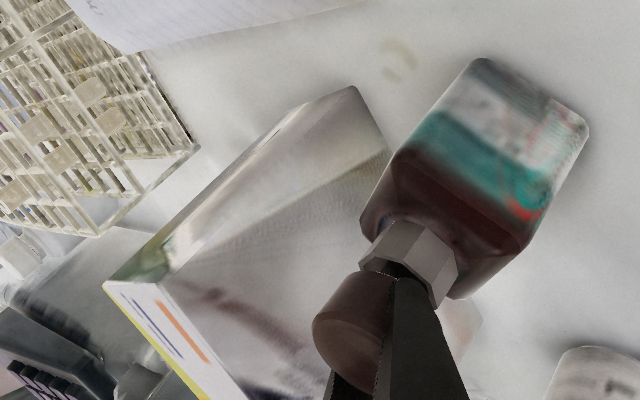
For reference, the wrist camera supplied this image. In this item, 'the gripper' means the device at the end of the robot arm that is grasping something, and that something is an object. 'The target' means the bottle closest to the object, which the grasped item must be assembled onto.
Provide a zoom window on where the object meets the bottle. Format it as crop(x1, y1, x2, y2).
crop(290, 190, 500, 400)
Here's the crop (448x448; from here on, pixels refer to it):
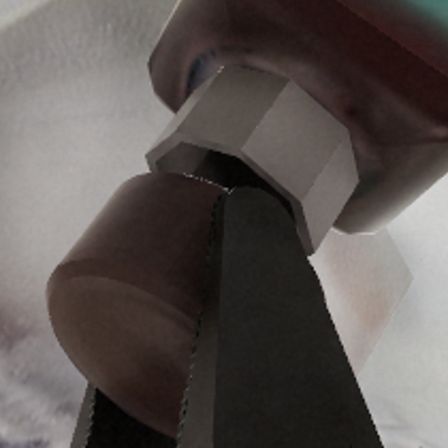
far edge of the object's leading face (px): [179, 313]
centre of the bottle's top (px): [227, 202]
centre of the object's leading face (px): [214, 261]

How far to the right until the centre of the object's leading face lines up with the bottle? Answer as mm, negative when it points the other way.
-2.5

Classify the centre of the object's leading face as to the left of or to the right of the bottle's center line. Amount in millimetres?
2.5 mm right
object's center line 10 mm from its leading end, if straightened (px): [169, 329]

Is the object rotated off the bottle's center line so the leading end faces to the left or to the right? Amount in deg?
0.6° left

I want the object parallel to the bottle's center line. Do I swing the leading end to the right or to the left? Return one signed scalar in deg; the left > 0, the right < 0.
-0.6
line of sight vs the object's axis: 56.5°
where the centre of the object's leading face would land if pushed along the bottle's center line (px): [245, 216]

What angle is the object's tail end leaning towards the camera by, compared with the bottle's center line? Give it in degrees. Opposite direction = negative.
5.9

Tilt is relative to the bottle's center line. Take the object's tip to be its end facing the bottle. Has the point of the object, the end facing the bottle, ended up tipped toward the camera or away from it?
Away from it
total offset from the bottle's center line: 2.5 mm
